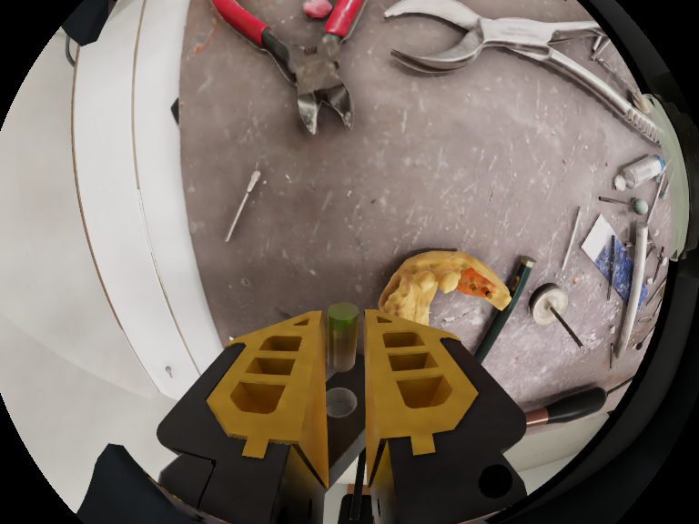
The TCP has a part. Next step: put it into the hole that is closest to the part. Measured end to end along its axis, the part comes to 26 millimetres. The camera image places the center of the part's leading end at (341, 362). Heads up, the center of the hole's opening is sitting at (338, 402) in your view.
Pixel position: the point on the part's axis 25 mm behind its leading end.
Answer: (342, 314)
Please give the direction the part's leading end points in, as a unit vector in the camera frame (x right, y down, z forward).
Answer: [-0.04, 0.92, 0.39]
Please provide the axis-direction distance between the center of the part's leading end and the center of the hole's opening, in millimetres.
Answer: 23.5 mm
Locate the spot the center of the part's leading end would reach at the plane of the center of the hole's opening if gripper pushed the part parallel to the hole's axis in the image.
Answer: (340, 394)
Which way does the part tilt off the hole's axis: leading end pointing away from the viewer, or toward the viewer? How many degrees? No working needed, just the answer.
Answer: toward, 1 degree
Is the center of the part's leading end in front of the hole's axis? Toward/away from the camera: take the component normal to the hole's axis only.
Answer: no
